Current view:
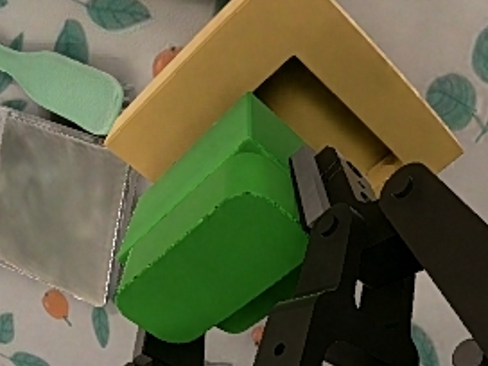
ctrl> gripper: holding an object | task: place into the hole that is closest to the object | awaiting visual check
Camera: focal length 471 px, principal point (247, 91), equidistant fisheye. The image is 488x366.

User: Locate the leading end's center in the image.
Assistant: (251, 199)

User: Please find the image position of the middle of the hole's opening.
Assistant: (290, 167)

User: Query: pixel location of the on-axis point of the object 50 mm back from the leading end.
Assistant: (253, 287)

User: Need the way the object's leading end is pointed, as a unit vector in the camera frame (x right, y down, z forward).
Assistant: [0.00, -0.32, 0.95]

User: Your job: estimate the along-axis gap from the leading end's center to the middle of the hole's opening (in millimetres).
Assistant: 9.5 mm

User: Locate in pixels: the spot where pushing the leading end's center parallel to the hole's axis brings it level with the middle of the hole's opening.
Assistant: (251, 184)

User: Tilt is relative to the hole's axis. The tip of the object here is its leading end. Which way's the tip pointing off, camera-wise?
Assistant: Away from the camera.

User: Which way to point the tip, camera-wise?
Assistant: Toward the camera.

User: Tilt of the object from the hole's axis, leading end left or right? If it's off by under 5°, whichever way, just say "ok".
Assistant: ok

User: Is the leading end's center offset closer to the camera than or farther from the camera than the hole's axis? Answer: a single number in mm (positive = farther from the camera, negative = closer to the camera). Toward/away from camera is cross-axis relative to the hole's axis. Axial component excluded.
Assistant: 7.3

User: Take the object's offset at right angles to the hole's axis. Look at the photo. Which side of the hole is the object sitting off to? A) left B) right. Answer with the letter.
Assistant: A
